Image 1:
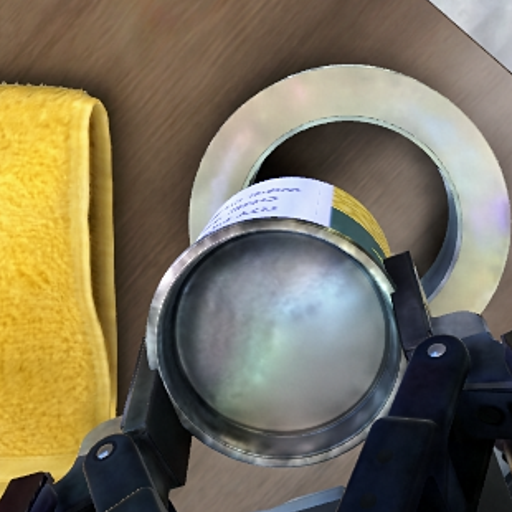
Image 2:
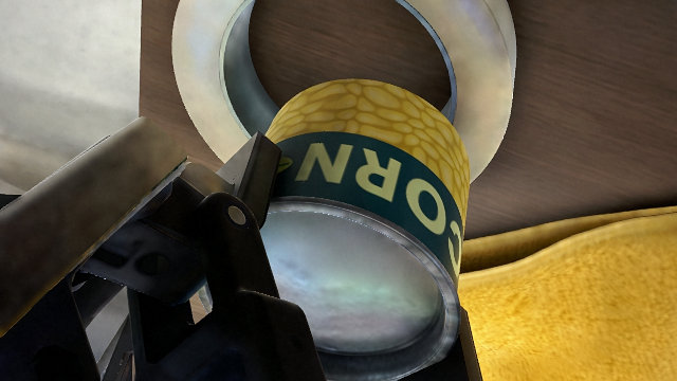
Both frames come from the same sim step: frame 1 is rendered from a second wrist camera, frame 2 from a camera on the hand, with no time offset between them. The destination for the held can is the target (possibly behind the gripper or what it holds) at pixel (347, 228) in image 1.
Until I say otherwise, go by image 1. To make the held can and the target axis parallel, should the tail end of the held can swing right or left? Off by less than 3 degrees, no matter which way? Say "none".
none

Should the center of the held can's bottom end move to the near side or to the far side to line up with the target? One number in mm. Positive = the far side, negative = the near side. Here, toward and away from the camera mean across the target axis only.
-10.4

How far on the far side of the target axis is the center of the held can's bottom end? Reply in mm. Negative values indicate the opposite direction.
10.4

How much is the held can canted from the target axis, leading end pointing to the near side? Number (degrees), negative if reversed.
1
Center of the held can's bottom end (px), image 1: [293, 273]
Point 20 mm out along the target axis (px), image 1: [348, 244]
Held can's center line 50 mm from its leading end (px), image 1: [279, 337]
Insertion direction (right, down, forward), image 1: [0.05, -0.16, 0.98]
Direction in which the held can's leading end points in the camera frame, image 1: [0.06, -0.18, 0.98]
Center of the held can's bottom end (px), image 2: [365, 169]
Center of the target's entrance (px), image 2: [333, 91]
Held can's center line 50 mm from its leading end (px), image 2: [327, 288]
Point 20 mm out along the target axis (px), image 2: [318, 124]
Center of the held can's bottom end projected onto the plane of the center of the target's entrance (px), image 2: [379, 126]
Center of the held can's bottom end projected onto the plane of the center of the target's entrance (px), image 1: [298, 251]

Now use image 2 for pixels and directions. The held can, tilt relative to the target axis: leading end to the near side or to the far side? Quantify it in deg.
0 degrees
